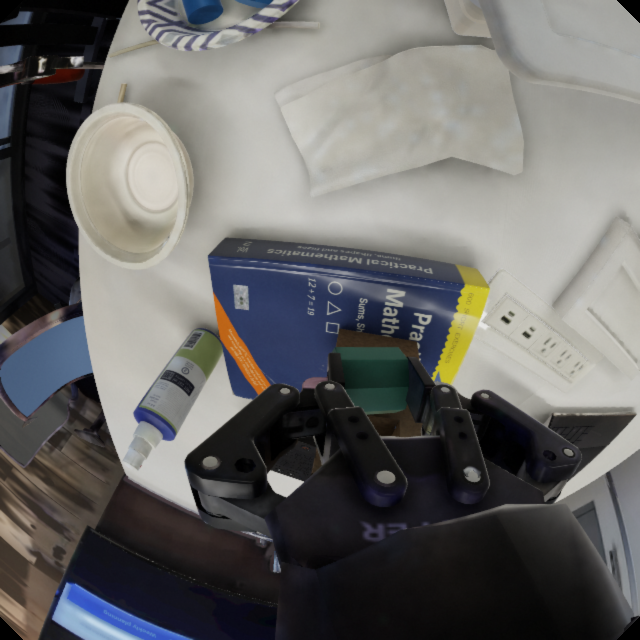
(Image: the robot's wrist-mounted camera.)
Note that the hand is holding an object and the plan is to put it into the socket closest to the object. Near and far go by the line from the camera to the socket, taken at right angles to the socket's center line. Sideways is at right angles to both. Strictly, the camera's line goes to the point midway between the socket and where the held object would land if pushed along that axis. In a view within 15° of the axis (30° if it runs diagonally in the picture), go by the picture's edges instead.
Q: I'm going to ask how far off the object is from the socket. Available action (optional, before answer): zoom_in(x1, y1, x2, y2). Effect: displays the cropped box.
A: zoom_in(260, 340, 460, 540)
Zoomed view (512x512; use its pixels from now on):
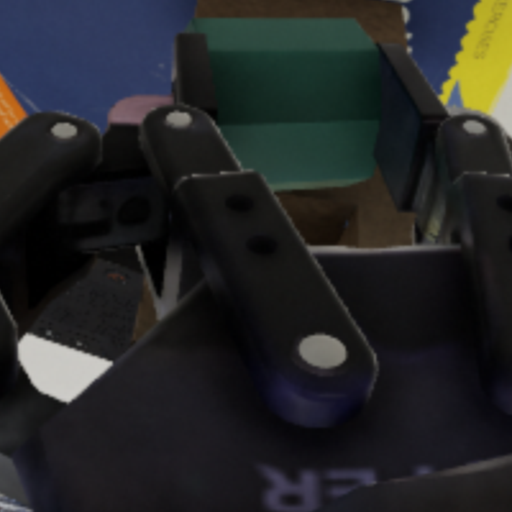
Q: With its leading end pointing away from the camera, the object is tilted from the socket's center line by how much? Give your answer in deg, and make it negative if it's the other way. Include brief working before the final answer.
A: If it were straight, the object would be seen about 39° from end-on
It's seen about 54° from end-on
Its back end leans 54 - 39 = 15° farther from the camera, so its leading end points closer to the camera
Answer: -15
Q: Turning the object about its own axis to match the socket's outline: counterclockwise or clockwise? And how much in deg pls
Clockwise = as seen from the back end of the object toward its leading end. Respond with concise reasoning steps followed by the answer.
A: Across its leading end, its midline runs from [180, 173] to [337, 167]
Matched to the socket, that would run from [179, 160] to [341, 180]
So it's rolled about 15° counterclockwise
Answer: clockwise, 15°
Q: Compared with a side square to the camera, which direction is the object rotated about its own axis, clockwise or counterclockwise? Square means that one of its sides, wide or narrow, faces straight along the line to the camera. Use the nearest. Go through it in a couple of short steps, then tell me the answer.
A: Across its leading end, its midline runs from [180, 173] to [337, 167]
Square to the camera, that would run from [180, 156] to [341, 184]
So it's rolled about 21° counterclockwise
Answer: counterclockwise
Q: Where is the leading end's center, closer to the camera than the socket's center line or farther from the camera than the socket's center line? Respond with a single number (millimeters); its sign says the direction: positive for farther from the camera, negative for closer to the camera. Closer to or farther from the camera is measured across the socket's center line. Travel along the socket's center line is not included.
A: 15.2
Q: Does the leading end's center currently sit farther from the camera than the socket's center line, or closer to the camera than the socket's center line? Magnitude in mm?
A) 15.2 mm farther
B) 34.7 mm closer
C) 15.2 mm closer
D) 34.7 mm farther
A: A
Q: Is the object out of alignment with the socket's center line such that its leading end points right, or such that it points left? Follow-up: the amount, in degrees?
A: right, 6°
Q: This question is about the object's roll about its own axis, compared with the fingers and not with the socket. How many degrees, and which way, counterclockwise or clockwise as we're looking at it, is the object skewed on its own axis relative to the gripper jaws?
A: 8 degrees counterclockwise
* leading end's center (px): [261, 171]
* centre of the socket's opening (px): [274, 258]
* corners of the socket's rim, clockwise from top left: [198, 180], [357, 204], [357, 341], [176, 317]
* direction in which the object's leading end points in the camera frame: [-0.08, 0.93, 0.35]
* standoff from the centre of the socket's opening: 11.6 mm
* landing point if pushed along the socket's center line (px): [252, 198]
